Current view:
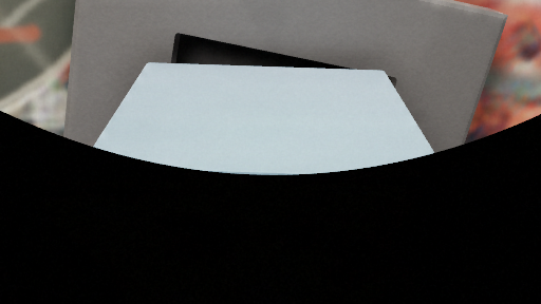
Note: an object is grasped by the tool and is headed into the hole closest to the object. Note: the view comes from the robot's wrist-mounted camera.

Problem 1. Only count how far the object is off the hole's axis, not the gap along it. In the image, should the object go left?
No
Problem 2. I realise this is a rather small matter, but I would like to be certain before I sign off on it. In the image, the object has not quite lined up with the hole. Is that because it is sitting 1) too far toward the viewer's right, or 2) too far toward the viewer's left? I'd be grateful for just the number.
2
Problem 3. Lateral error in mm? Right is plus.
-1 mm
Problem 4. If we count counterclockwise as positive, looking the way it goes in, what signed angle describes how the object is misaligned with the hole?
10°
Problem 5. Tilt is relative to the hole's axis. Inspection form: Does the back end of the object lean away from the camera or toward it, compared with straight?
The back end leans 4° away from the camera.
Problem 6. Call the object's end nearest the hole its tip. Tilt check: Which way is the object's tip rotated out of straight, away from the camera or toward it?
The tip is rotated 4° toward the camera.
